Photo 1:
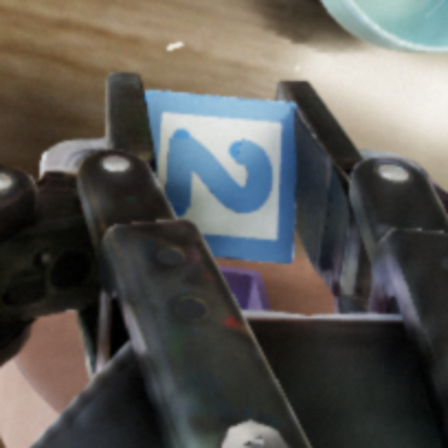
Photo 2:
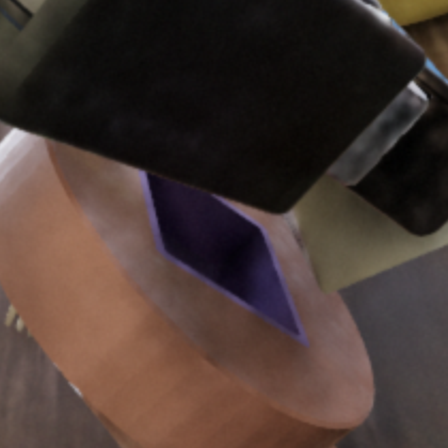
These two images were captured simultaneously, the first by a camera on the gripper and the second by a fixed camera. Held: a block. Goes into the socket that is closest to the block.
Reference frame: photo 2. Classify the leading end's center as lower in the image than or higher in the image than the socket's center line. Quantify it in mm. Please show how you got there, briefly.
Leading end at (275, 184), socket at (218, 238)
Gap along the axis ≈ 14.6 mm
Pushed straight in, it lands at (218, 238)
Its miss has a component of 0.5 px toward the top of the picture
Scale that way ≈ 5.58 px/mm
Offset = 0.5 / 5.58 = 0.1 mm
Answer: higher, 0.1 mm
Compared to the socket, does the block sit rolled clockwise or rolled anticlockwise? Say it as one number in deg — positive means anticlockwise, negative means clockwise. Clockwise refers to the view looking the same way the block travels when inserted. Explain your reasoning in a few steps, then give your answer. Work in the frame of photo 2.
Across its leading end, its midline runs from (249, 114) to (298, 248)
Matched to the socket, that would run from (249, 114) to (298, 248)
So it's rolled about 0°
Answer: 0
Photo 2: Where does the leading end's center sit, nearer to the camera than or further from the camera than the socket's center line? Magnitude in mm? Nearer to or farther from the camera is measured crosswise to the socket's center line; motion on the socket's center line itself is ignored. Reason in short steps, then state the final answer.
Photo 2: leading end at (275, 184), socket at (218, 238)
Photo 1: leading end at (201, 250), socket at (190, 312)
Let g be the gap along the axis, d the offset away from photo 2's camera, and s the offset downward in photo 2
s ≈ -0.1 mm
In photo 2 it looks 13.9 mm out along the axis: 0.94 g + 0.34 d = 13.9
In photo 1 it looks -0.4 mm across the axis (right is positive): -0.92 d + 0.39 s = -0.4
Solving: g = 14.6 mm, d = 0.4 mm
Answer: further, 0.4 mm
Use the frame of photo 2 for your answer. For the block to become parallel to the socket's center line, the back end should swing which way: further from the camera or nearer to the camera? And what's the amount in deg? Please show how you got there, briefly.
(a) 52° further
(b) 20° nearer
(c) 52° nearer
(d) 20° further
If it were straight, the block would be seen about 74° from end-on
It's seen about 94° from end-on
Its back end leans 94 - 74 = 20° further from the camera, so its leading end points nearer to the camera
Answer: b
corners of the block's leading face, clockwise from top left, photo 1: (123, 238), (257, 250), (295, 266), (133, 251)
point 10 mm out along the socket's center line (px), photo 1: (199, 270)
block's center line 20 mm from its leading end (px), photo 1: (207, 151)
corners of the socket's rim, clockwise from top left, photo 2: (137, 144), (260, 228), (302, 338), (165, 251)
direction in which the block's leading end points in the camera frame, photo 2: [-0.92, 0.38, 0.04]
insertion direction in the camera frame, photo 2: [-0.66, 0.67, 0.34]
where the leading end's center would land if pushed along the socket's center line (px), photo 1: (189, 311)
